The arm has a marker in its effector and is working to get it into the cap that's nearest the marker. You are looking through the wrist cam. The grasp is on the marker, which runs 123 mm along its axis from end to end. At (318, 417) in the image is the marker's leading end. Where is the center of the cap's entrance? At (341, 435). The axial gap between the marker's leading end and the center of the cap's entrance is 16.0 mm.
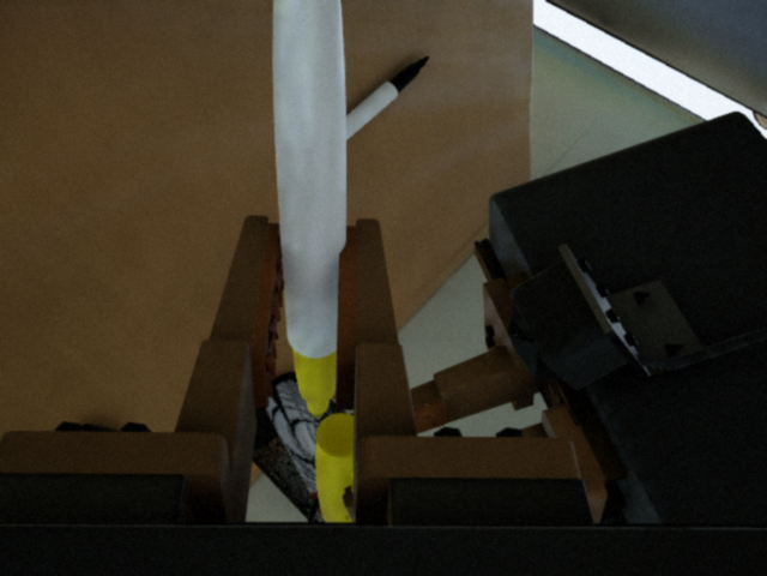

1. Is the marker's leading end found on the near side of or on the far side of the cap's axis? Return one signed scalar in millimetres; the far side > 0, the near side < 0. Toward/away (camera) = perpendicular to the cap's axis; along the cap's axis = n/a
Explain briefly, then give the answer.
Leading end at (318, 417), cap at (341, 435)
Gap along the axis ≈ 16.0 mm
Pushed straight in, it lands at (318, 446)
Its miss has a component of 11.7 px to the near side
Scale that way ≈ 3.43 px/mm
Offset = 11.7 / 3.43 = 3.4 mm
Answer: -3.4

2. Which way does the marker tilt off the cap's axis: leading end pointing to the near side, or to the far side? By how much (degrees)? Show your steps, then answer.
Leading end at (318, 417)
50 mm back along its center line: (314, 296)
If it were straight, that would be at (316, 295)
The difference has a component of 1.3 px to the near side
At about 4.02 px/mm, that's 1.3 / 4.02 = 0.3 mm
Its tail end leans asin(0.3 / 50) = 0° that way
Answer: 0 degrees

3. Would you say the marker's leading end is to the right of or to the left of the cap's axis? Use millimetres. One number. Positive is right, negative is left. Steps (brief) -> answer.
Leading end at (318, 417), cap at (341, 435)
Gap along the axis ≈ 16.0 mm
Pushed straight in, it lands at (318, 446)
Its miss has a component of 22.6 px left
Scale that way ≈ 3.78 px/mm
Offset = 22.6 / 3.78 = 6.0 mm
Answer: -6.0
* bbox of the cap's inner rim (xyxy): [319, 415, 362, 454]
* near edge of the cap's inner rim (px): (341, 455)
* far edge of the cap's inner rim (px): (341, 415)
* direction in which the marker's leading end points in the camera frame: [-0.05, 0.61, 0.79]
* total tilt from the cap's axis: 1 degree
